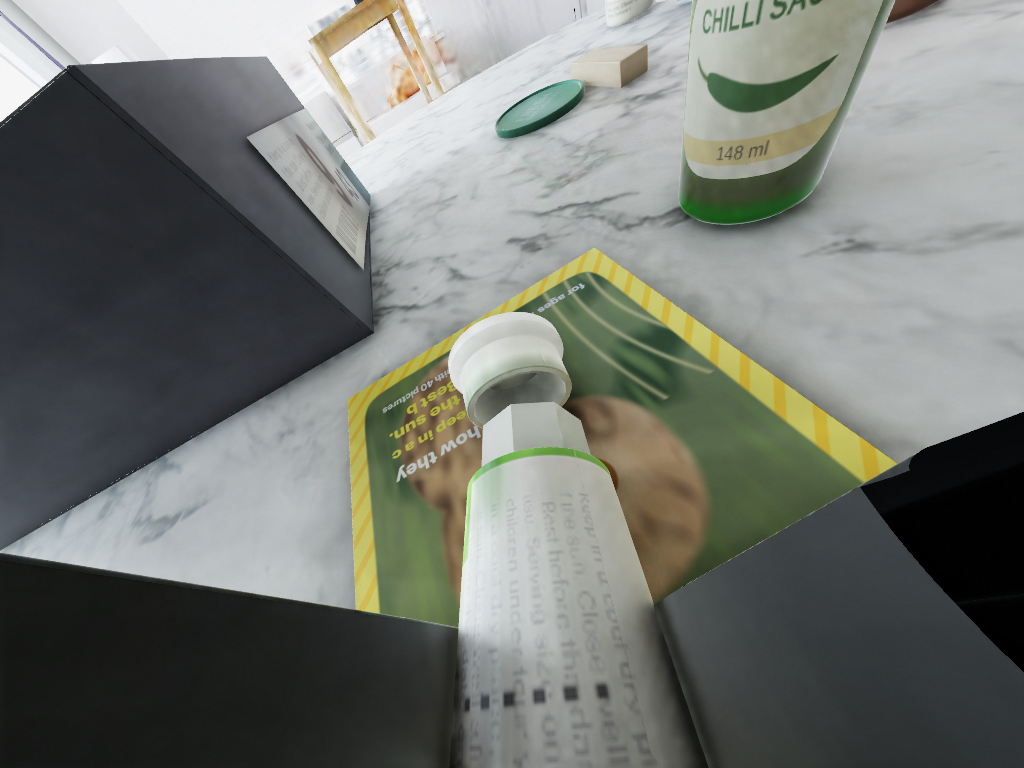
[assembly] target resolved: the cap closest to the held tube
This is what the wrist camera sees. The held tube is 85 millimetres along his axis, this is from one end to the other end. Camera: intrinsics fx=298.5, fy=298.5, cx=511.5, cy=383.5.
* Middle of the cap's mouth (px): [520, 402]
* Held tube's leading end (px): [531, 435]
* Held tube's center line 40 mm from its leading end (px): [561, 666]
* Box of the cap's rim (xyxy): [473, 370, 565, 428]
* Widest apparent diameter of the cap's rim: 95 px
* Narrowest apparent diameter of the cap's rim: 51 px
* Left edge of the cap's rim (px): [475, 418]
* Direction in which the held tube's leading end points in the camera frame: [-0.05, -0.66, 0.75]
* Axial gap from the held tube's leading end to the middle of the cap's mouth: 11.3 mm
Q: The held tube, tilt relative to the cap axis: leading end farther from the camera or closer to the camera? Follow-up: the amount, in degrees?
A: Farther, 13 deg
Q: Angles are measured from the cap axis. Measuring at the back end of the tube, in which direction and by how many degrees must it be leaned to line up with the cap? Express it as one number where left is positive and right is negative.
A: -9°
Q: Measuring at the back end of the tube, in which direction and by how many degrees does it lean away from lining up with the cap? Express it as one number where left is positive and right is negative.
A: +9°
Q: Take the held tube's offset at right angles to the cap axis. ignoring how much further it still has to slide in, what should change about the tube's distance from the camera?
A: make it farther
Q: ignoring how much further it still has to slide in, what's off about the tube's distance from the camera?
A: it's too close
